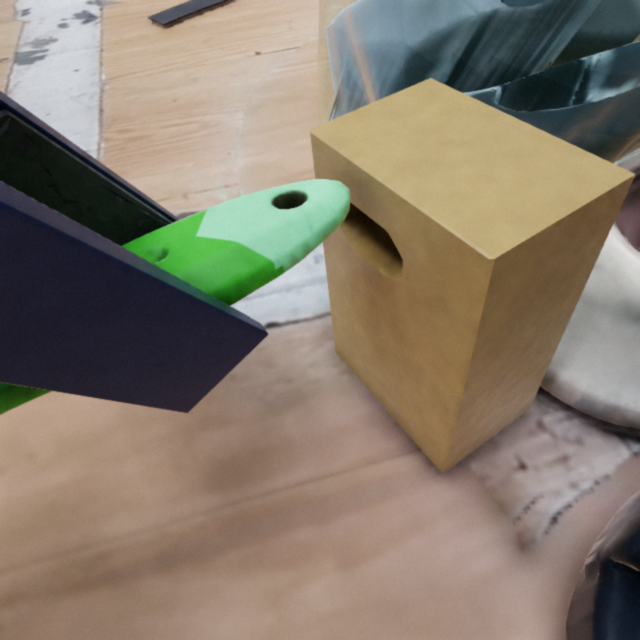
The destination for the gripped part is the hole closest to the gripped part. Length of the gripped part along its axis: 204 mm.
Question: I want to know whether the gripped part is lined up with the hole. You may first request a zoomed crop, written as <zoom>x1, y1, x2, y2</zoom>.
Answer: <zoom>100, 0, 450, 350</zoom>
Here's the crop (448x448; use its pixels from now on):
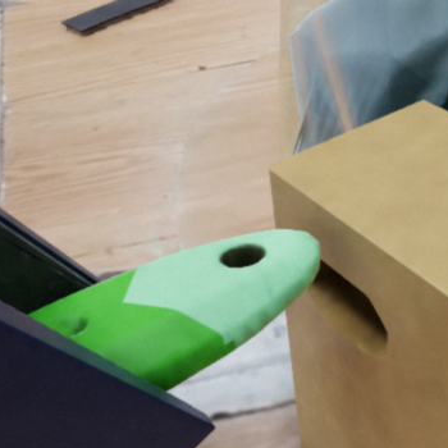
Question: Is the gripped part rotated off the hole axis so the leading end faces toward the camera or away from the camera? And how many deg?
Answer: 0°
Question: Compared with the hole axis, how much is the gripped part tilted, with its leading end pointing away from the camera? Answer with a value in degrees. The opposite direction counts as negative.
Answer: 0
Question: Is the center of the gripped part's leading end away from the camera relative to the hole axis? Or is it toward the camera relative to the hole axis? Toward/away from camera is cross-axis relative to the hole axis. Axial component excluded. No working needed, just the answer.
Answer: Toward
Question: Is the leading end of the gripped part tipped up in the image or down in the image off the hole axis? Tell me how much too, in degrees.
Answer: 0°
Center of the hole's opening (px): (343, 307)
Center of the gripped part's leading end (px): (314, 244)
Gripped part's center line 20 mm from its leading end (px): (227, 287)
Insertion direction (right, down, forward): [0.83, -0.47, 0.30]
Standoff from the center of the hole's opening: 4.8 mm
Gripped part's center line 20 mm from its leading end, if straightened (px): (227, 286)
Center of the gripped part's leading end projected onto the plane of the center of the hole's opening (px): (334, 235)
